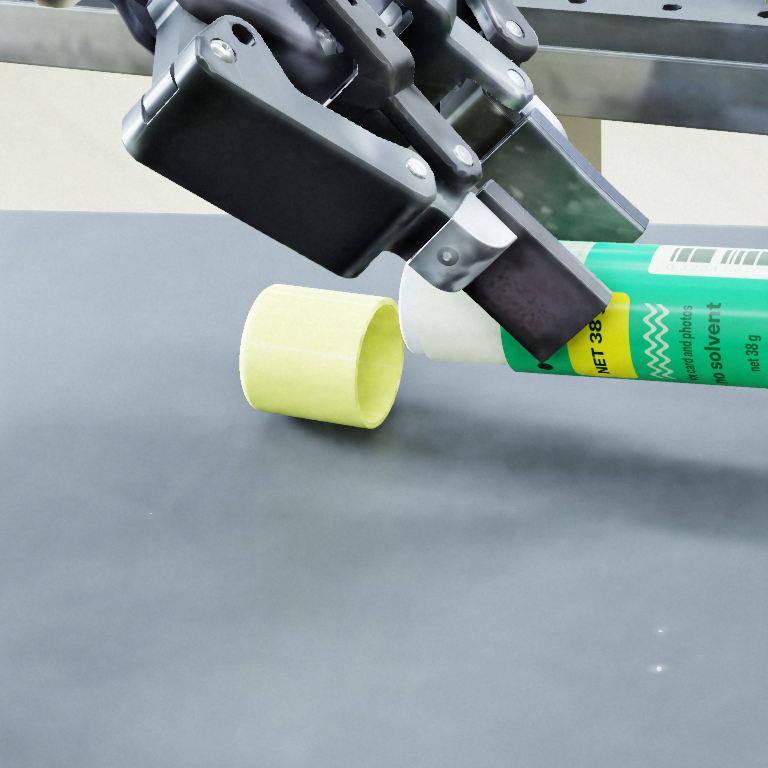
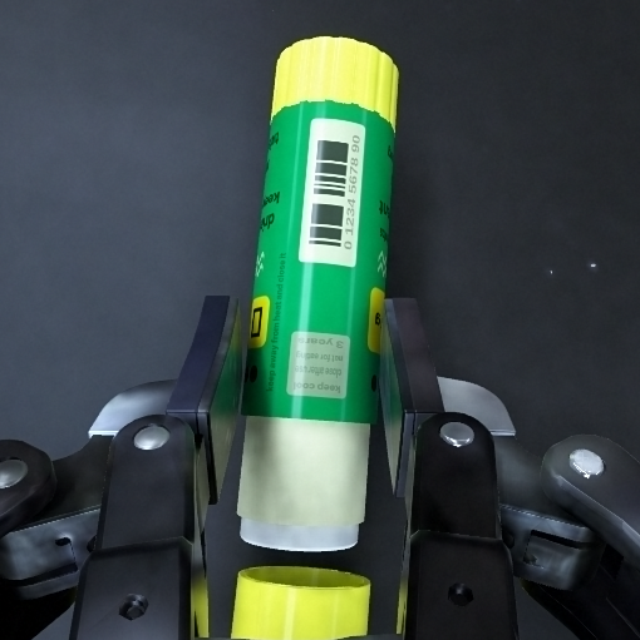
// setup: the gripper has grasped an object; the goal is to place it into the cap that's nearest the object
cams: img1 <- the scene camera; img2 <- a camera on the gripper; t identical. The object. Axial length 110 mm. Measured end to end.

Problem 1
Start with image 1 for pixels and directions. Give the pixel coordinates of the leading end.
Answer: (417, 299)
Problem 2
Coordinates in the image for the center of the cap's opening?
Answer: (380, 363)
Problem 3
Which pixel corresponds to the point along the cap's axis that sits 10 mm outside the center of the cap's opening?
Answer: (420, 369)
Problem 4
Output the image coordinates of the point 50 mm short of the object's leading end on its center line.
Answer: (629, 311)
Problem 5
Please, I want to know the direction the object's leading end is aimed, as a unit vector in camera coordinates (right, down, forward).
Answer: [-0.92, -0.06, 0.38]
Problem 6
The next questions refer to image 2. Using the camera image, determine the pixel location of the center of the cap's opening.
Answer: (304, 576)
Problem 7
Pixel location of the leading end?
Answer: (299, 540)
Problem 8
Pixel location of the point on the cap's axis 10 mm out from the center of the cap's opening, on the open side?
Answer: (309, 530)
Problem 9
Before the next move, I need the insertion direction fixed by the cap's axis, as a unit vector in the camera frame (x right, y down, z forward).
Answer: [-0.07, 0.96, -0.28]
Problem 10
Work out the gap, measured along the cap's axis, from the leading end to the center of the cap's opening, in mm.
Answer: 9.4 mm
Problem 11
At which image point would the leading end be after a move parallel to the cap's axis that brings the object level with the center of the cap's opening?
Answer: (294, 588)
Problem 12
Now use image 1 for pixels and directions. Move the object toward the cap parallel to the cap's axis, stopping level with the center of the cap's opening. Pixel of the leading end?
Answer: (379, 294)
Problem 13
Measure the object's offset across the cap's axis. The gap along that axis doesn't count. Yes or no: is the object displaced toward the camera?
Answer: Yes
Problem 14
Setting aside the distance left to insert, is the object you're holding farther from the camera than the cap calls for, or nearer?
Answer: Nearer
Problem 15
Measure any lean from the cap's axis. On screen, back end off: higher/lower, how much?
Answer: Higher, 4°
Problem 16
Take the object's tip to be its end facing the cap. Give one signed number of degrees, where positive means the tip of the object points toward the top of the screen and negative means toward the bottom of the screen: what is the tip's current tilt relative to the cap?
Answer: -4
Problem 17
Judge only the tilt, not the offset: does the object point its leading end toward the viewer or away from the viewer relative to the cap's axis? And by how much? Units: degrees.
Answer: away, 1°
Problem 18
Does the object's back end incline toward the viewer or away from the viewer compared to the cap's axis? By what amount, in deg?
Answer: toward, 1°
